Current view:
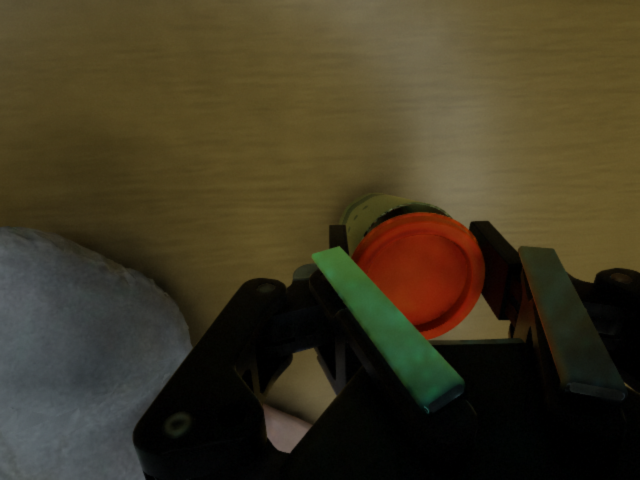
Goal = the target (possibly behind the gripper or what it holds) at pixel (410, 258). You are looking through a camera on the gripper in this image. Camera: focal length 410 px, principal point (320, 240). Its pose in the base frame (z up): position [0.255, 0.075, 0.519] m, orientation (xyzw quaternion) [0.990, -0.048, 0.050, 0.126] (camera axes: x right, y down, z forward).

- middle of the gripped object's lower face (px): (414, 276)
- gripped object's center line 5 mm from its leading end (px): (417, 282)
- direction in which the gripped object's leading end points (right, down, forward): [-0.02, -0.37, 0.93]
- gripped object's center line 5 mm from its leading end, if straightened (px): (418, 281)
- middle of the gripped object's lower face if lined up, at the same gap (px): (418, 265)
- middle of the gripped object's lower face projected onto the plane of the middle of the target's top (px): (406, 269)

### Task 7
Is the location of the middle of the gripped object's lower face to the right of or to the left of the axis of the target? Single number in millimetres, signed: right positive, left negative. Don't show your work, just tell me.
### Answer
-1.4

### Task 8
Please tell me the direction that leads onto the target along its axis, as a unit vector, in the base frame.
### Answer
[0.00, 0.00, -1.00]

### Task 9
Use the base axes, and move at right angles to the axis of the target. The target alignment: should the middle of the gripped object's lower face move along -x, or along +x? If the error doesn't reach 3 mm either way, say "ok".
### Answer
ok

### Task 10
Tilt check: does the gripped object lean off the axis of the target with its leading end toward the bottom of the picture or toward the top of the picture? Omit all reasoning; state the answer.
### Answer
up

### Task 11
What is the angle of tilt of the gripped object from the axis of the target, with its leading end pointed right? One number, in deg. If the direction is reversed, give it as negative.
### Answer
5.3

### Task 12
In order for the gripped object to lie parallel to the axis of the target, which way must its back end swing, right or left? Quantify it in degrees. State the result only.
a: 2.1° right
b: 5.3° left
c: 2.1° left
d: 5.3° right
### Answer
d

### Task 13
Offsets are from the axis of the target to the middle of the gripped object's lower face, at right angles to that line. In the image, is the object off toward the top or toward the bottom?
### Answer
Bottom

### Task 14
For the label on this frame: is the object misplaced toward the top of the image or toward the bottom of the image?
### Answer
Bottom
